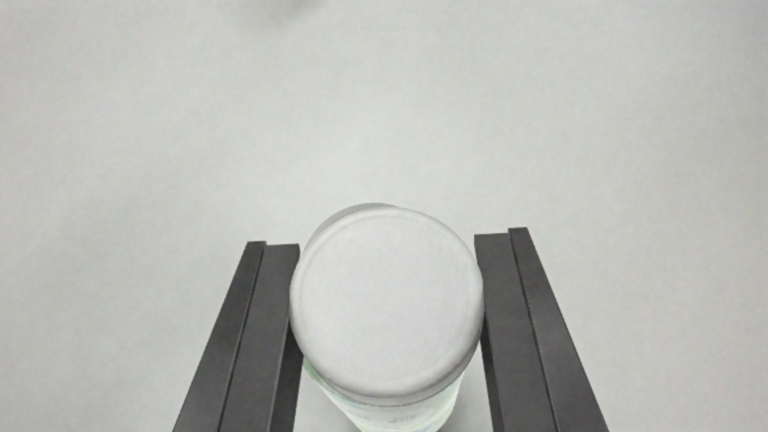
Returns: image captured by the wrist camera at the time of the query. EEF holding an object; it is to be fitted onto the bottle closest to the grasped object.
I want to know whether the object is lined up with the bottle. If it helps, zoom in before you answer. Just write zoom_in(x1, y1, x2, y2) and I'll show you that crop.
zoom_in(260, 72, 620, 432)
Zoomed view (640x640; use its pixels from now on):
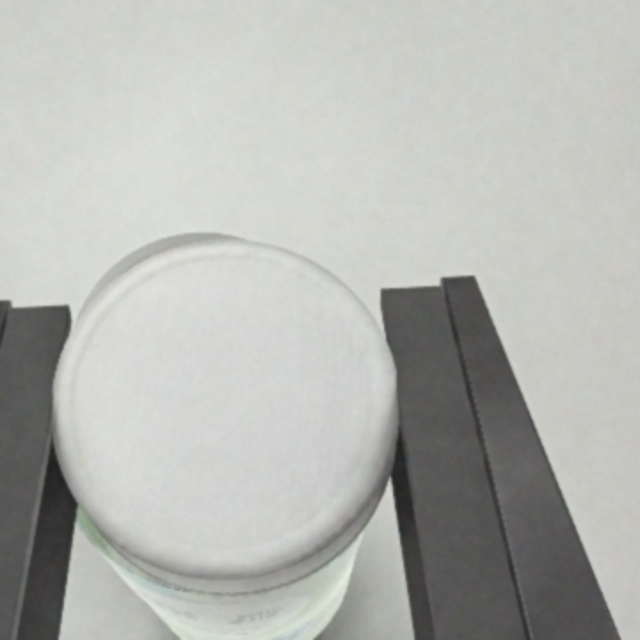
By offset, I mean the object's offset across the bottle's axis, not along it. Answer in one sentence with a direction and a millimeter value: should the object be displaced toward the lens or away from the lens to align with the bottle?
It should be displaced 13 mm away from the lens.
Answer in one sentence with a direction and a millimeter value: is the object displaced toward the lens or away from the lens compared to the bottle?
It is displaced 13 mm toward the lens.
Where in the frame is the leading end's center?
[230, 425]
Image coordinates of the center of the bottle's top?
[198, 350]
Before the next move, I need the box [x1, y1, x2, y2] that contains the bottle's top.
[69, 231, 329, 479]
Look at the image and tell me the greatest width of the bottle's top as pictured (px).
262 px
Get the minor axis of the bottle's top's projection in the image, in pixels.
246 px
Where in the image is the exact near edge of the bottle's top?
[226, 477]
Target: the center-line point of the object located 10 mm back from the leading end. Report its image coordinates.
[224, 403]
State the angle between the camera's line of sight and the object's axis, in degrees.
15°
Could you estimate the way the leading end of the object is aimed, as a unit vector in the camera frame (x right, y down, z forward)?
[0.07, 0.39, 0.92]
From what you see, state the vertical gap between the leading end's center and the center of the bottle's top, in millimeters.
7 mm
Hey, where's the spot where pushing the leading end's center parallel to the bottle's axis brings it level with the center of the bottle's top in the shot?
[232, 439]
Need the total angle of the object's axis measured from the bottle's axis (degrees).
1°
